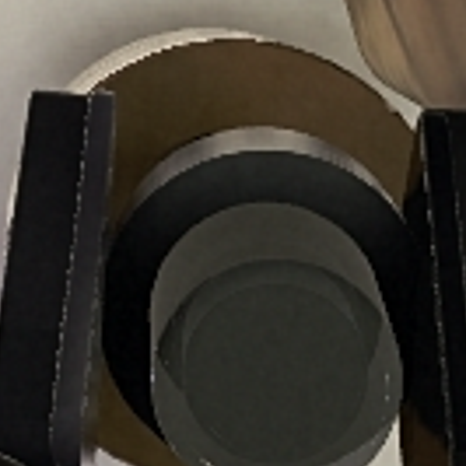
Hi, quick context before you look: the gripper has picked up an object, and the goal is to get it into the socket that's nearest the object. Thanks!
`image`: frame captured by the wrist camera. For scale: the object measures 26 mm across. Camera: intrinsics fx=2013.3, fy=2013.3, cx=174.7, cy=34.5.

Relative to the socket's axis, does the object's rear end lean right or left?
Left

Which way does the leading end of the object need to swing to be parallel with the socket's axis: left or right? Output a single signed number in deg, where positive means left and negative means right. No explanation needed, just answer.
+5

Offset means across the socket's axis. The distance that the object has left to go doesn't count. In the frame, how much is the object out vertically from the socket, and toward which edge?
3.0 mm, toward the top edge

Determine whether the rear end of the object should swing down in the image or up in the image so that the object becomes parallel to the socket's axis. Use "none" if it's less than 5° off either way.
none

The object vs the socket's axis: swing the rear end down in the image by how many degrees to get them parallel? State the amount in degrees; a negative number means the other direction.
-1
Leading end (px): (259, 274)
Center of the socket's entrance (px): (233, 265)
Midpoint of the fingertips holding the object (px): (264, 182)
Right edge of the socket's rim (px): (368, 264)
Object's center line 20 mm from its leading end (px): (266, 322)
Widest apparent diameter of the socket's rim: 273 px
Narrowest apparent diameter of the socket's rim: 265 px
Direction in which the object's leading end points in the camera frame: [0.01, -0.06, 1.00]

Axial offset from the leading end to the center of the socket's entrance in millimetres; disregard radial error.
Hard to tell from nearly end-on: probably 17 to 38 mm. A look from the side would settle it.
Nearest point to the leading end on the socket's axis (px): (262, 308)
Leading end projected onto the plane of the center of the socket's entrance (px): (229, 235)
